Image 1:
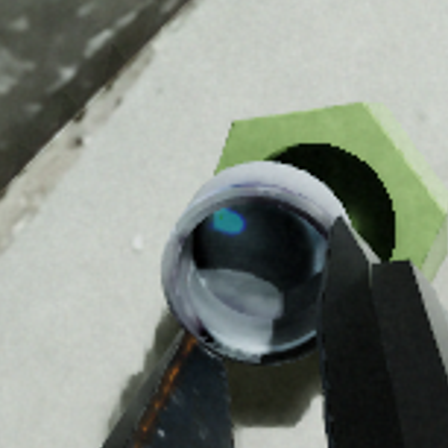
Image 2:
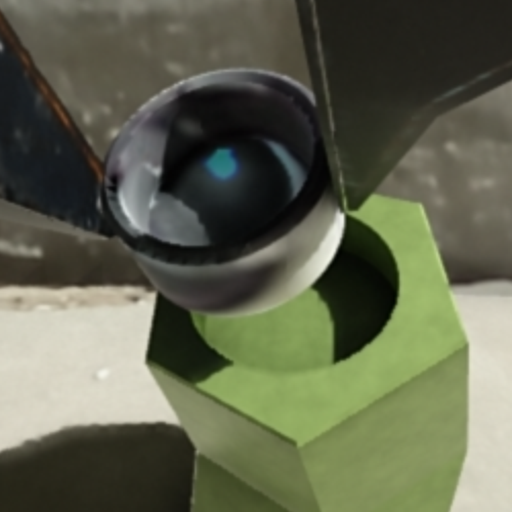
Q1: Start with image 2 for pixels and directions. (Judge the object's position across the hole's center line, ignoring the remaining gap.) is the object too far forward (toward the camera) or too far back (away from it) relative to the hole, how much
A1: too far back, 3 mm
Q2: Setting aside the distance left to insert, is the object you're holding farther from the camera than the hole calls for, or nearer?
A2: Farther
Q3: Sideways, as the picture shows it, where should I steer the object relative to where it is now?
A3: Further right
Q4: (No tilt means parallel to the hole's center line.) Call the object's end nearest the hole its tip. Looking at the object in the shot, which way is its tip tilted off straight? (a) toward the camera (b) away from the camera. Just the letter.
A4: b
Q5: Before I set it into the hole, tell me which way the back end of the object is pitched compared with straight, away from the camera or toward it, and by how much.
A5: Toward the camera by 13.5°
